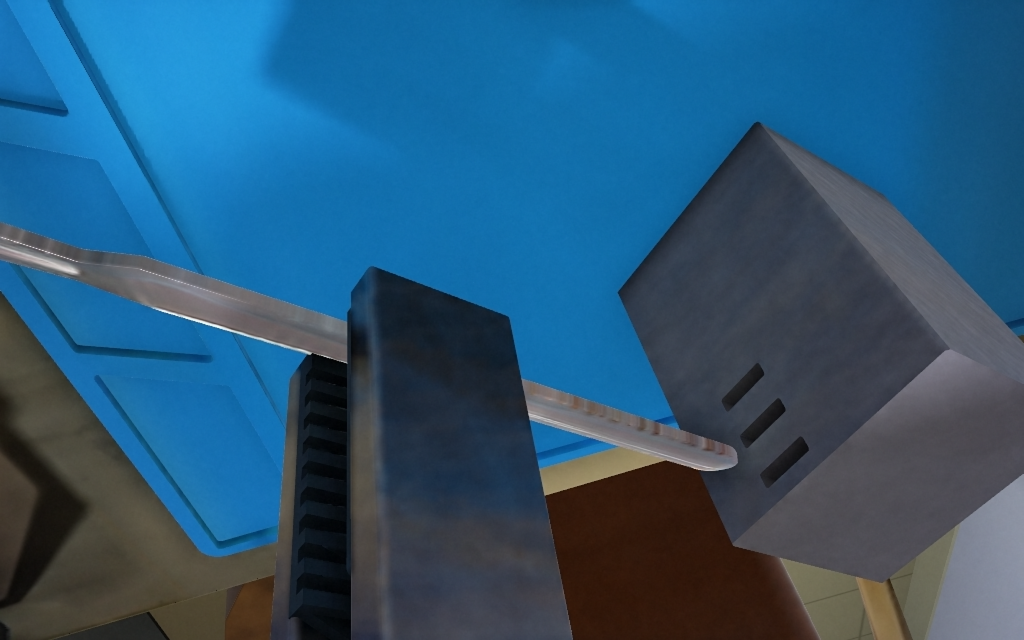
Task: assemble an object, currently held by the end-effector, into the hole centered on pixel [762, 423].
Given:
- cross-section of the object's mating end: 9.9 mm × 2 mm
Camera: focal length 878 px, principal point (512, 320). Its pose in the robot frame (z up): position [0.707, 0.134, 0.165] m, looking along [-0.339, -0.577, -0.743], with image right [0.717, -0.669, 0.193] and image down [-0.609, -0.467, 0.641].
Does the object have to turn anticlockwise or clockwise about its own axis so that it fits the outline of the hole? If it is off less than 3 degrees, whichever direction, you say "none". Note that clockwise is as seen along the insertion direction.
anticlockwise
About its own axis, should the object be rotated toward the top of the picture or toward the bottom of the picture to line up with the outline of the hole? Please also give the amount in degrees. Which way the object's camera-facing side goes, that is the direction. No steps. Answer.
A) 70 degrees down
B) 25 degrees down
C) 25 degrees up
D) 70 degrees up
C
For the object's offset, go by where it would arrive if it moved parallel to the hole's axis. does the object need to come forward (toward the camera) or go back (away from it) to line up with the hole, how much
forward, 2.0 mm
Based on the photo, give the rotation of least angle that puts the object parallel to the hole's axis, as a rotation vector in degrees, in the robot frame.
[-1, 0, 0]
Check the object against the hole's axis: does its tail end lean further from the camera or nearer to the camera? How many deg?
nearer, 1 degree
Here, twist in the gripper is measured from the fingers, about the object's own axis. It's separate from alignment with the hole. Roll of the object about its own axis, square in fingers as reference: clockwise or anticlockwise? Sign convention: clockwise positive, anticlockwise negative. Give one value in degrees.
18
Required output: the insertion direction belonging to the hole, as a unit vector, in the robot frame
[0.25, -0.97, 0.00]
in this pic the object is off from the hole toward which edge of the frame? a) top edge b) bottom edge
b
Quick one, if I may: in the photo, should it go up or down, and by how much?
Up, 9.2 mm
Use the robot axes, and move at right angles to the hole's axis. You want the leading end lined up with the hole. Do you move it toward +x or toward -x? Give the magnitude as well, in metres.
+x, 0.0083 m
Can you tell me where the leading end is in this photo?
(729, 463)
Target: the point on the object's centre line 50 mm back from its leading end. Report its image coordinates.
(511, 396)
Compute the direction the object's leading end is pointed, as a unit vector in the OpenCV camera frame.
[0.82, 0.30, 0.48]
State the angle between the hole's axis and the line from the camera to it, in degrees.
45 degrees
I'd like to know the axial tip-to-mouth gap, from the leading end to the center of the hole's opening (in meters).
0.0030 m
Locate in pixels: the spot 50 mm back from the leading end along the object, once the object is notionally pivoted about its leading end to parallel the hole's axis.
(509, 395)
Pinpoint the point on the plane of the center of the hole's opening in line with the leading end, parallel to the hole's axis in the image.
(740, 467)
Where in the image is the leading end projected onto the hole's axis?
(751, 419)
